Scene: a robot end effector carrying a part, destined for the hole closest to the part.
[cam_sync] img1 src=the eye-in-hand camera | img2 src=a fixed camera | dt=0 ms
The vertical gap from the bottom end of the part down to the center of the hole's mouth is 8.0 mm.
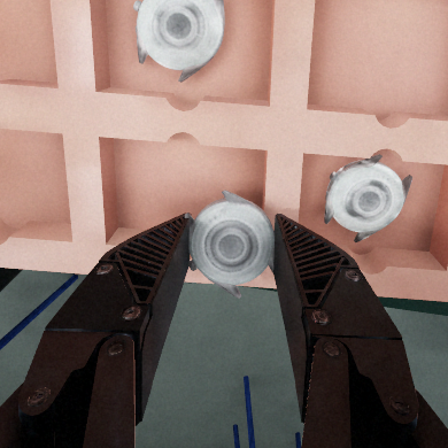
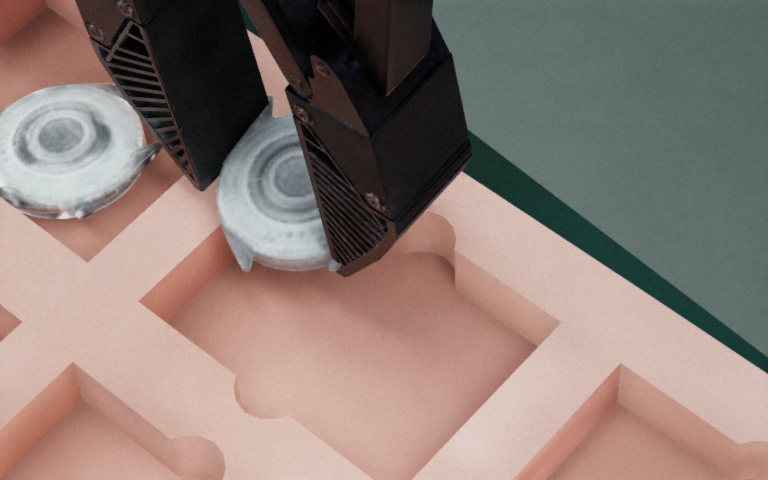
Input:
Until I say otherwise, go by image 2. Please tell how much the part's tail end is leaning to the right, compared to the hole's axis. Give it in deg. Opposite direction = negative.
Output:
-7

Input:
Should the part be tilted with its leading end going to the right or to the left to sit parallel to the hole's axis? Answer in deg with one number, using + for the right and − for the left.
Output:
-7

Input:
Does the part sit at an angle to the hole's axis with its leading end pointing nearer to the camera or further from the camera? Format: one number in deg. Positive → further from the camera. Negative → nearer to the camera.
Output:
7

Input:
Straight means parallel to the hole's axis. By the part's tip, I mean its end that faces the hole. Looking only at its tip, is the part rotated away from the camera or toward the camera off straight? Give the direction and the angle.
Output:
Away from the camera, 7°

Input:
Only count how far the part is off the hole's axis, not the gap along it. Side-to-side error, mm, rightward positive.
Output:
-6.6 mm

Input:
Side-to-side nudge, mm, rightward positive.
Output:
6.6 mm

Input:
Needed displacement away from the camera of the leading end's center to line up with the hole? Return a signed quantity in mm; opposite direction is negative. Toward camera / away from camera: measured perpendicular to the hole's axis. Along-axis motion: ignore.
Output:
-29.3

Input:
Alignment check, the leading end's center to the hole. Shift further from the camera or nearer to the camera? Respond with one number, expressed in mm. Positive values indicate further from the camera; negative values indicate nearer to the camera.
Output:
-29.3

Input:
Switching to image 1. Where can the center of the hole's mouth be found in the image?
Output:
[184, 199]

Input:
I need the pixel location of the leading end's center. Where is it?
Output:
[232, 236]

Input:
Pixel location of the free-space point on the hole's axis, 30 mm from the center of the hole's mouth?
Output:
[170, 233]

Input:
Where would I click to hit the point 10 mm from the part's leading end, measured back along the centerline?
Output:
[231, 246]

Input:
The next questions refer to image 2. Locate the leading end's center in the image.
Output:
[306, 198]

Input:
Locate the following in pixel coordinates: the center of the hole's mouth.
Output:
[347, 311]

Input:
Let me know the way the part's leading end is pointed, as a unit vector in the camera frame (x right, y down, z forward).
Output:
[0.16, 0.50, 0.85]

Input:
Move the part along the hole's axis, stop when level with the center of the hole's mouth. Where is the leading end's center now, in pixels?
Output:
[309, 219]

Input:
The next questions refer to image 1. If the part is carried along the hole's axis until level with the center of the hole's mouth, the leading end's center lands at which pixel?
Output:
[233, 227]
